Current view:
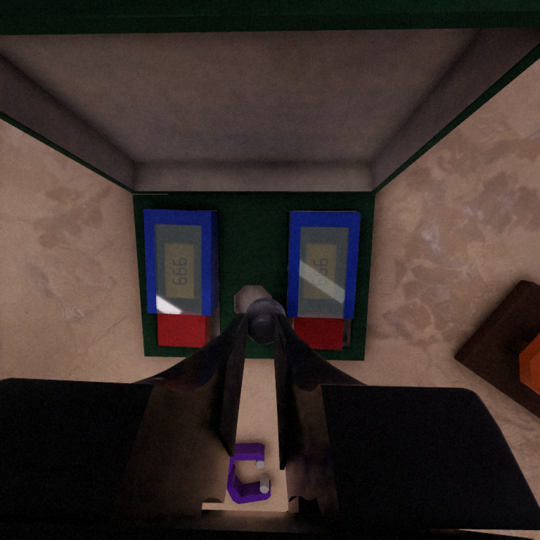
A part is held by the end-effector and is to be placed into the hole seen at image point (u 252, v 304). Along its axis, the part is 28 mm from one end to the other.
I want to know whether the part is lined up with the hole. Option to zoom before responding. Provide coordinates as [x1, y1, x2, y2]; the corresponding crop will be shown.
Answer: [200, 240, 310, 350]
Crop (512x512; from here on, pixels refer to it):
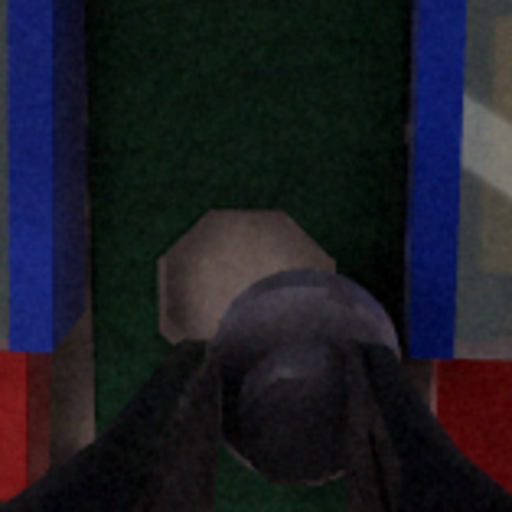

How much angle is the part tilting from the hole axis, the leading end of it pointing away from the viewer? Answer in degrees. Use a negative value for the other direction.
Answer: +3

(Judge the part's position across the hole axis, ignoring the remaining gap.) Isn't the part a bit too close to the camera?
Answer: Yes
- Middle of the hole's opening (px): (246,299)
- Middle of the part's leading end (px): (305,359)
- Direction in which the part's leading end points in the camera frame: [0.01, -0.10, 0.99]
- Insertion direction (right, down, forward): [0.03, -0.15, 0.99]
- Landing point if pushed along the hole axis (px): (313,299)
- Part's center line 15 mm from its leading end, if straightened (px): (300,399)
